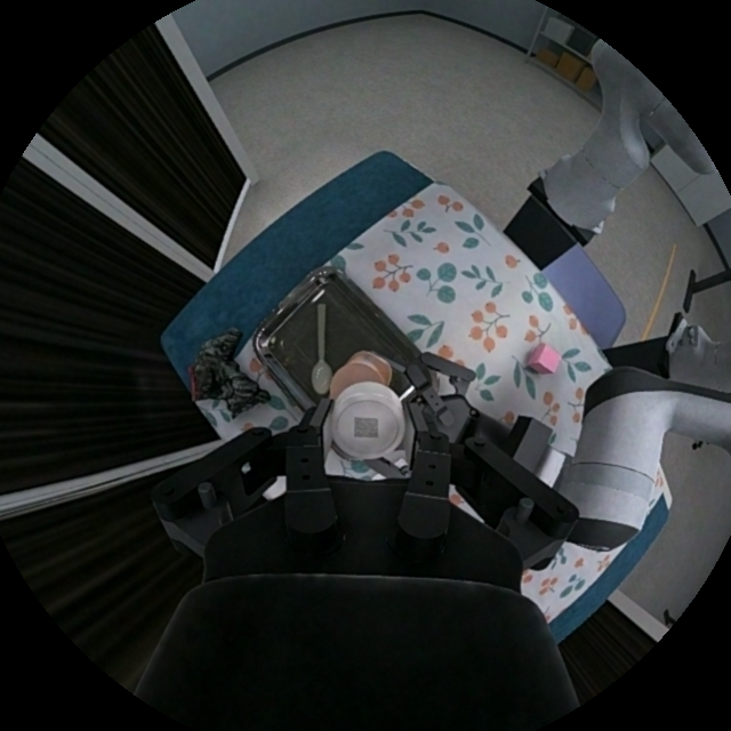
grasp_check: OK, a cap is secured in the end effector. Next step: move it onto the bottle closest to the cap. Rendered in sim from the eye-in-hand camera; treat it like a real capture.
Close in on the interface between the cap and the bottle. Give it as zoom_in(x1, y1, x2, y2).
zoom_in(290, 350, 450, 510)
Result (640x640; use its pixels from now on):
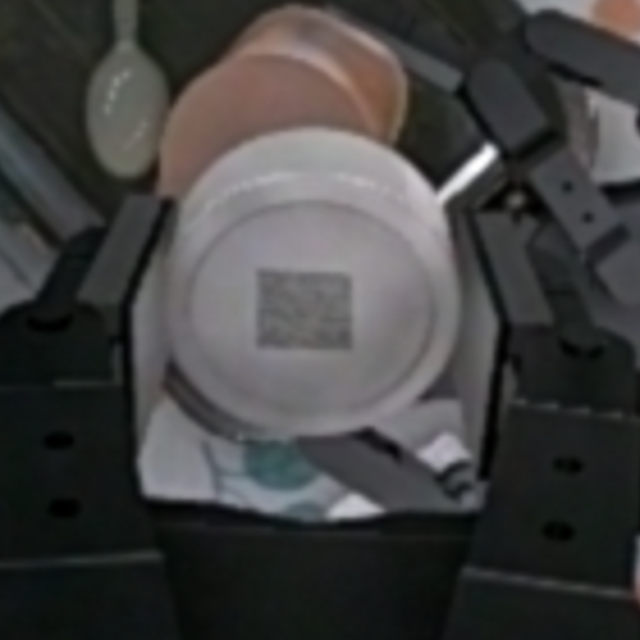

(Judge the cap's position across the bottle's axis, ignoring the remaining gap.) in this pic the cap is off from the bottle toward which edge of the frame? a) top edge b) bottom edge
b

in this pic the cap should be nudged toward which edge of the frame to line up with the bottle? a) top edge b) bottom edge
a

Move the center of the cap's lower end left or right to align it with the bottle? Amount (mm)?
8.6 mm left

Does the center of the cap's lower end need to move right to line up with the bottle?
No

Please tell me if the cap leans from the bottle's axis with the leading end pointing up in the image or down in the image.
Up

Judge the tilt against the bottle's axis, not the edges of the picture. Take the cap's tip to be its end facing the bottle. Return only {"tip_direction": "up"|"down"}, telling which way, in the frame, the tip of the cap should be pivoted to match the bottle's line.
{"tip_direction": "down"}

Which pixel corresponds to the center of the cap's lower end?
(312,258)

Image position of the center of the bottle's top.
(265,161)

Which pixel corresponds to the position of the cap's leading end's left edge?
(173,258)

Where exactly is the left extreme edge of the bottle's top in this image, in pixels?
(157,160)

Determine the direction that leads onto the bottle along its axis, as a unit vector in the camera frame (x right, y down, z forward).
[0.04, 0.09, 1.00]

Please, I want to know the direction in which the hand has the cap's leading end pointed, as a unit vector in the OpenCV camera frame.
[0.02, -0.26, 0.96]

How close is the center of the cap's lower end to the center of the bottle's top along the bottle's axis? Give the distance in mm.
Hard to tell when looking along the axis: roughly 22 to 42 mm. A look from the side would settle it.

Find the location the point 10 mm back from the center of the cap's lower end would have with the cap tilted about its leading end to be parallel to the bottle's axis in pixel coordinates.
(310,265)

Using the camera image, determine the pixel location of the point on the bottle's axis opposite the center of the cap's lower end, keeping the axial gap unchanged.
(253,161)
